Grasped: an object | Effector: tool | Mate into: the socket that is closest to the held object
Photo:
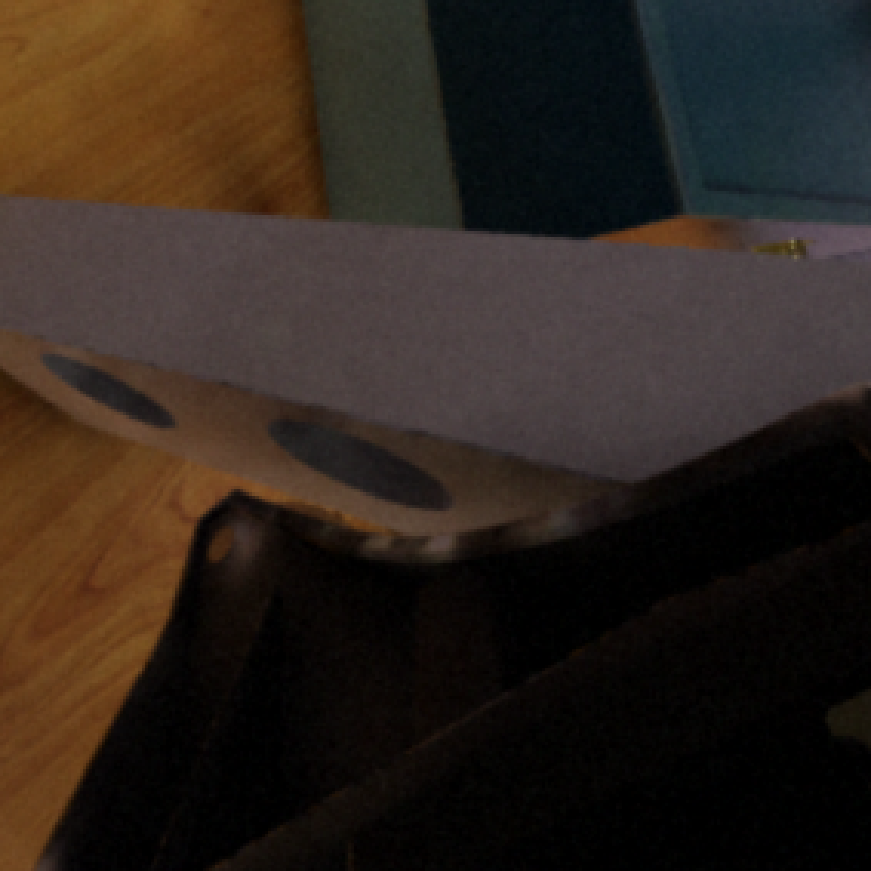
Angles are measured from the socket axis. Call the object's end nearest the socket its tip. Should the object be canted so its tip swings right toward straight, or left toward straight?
Left

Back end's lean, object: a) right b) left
b

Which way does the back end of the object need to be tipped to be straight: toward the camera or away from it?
The back end needs to be tipped toward the camera.
